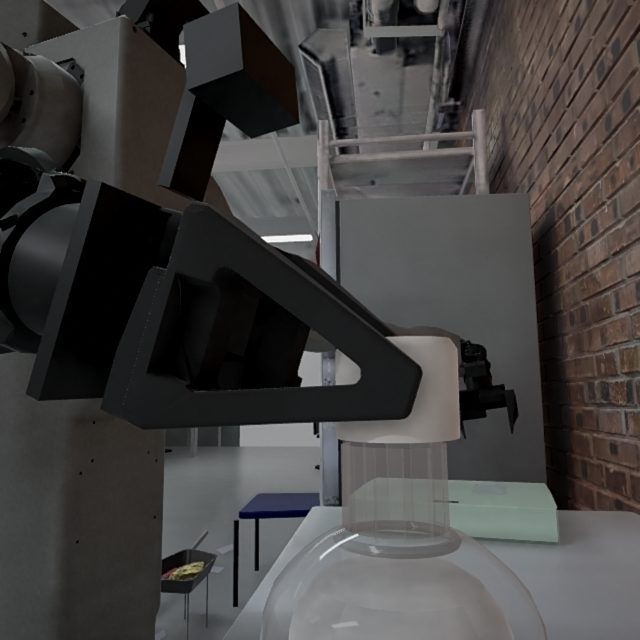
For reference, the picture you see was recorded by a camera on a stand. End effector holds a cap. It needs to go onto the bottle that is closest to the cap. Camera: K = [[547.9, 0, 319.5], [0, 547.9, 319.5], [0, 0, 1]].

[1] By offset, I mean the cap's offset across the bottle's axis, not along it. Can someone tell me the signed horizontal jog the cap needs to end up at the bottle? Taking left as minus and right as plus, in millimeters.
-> -1.0 mm
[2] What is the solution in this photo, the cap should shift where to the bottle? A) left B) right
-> A
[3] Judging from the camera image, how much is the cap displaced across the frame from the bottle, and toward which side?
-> 1.0 mm toward the right
